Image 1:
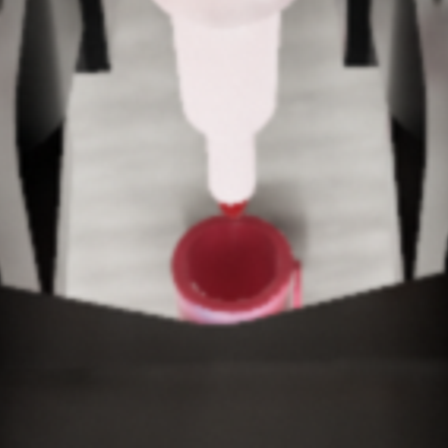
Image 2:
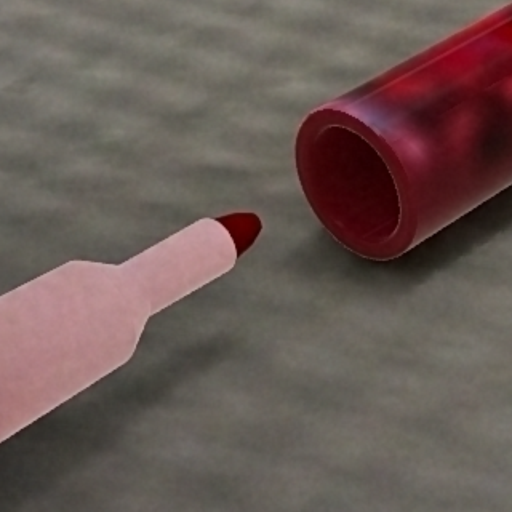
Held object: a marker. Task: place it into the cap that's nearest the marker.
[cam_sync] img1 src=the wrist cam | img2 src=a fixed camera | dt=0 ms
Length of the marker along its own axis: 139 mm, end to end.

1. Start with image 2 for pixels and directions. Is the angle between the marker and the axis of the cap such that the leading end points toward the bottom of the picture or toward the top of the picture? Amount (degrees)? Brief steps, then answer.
Leading end at (254, 222)
20 mm back along its center line: (87, 317)
If it were straight, that would be at (88, 319)
The difference has a component of 2.0 px toward the top of the picture
At about 11.6 px/mm, that's 2.0 / 11.6 = 0.2 mm
Its back end leans asin(0.2 / 20) = 1° that way, so its leading end points toward the bottom of the picture
=> 1° down
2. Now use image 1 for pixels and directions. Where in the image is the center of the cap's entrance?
(232, 260)
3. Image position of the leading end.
(233, 211)
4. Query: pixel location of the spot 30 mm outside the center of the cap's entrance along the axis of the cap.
(223, 94)
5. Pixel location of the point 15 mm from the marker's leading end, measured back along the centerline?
(229, 126)
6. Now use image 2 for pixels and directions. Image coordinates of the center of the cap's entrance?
(351, 185)
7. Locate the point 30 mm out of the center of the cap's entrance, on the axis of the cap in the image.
(110, 328)
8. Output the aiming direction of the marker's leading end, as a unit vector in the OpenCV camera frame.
[0.67, -0.39, 0.63]
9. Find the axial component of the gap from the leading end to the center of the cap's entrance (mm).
11.7
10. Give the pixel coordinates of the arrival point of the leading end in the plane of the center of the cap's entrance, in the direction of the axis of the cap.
(345, 168)
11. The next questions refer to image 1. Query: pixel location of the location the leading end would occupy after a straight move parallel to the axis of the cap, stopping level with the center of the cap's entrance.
(236, 271)
